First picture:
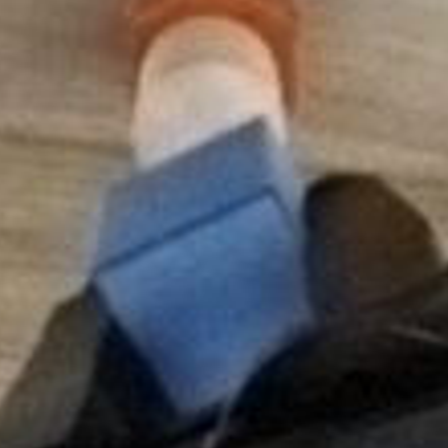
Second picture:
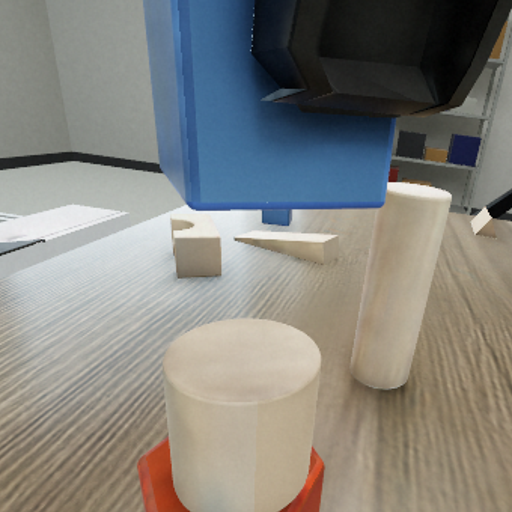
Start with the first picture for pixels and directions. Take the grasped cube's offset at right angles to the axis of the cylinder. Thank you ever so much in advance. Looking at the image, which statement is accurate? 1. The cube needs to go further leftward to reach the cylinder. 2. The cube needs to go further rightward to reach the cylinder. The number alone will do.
1
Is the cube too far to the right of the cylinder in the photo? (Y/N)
Y
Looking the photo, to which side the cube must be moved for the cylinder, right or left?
Left
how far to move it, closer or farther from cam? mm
closer, 2.7 mm
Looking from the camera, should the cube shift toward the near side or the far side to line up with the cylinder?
Near side
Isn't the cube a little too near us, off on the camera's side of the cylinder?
No
